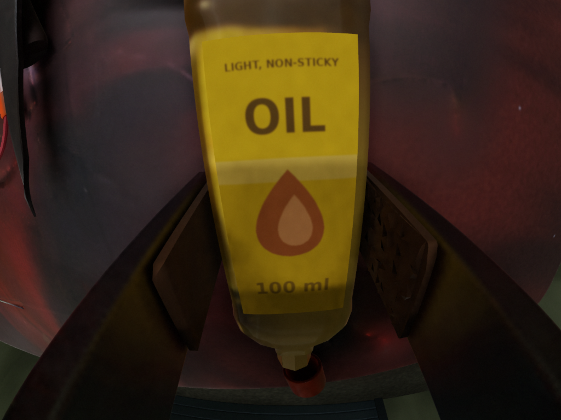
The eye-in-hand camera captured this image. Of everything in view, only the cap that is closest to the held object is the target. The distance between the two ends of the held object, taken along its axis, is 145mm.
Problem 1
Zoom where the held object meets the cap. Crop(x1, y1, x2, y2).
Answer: crop(200, 250, 360, 410)
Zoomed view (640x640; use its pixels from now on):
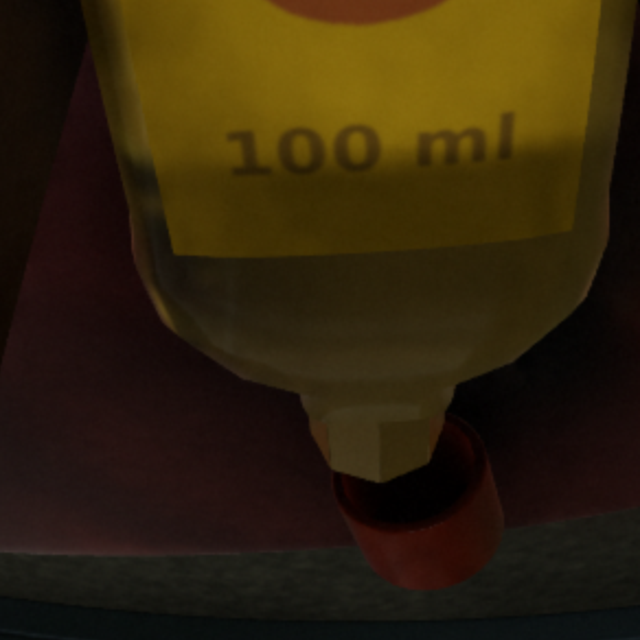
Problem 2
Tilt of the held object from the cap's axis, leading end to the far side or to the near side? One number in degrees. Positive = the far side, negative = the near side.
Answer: 6
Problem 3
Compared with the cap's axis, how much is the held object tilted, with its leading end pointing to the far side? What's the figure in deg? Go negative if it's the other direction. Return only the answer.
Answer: 6
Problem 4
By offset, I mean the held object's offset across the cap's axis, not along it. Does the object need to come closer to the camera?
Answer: No.
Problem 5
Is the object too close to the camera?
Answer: Yes.
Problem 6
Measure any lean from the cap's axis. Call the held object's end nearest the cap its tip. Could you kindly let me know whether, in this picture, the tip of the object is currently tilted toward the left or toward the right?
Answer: The tip is tilted toward the left.
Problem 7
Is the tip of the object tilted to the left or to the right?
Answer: The tip is tilted to the left.
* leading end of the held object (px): [377, 427]
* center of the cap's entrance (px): [407, 467]
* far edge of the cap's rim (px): [388, 419]
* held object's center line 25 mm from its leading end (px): [372, 306]
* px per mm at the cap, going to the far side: 6.2
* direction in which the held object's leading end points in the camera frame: [0.05, 0.88, 0.46]
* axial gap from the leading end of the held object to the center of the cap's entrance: 12.7 mm
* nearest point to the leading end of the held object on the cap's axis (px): [387, 415]
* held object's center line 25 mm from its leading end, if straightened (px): [327, 299]
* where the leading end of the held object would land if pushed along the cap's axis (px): [397, 479]
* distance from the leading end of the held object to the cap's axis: 2.1 mm
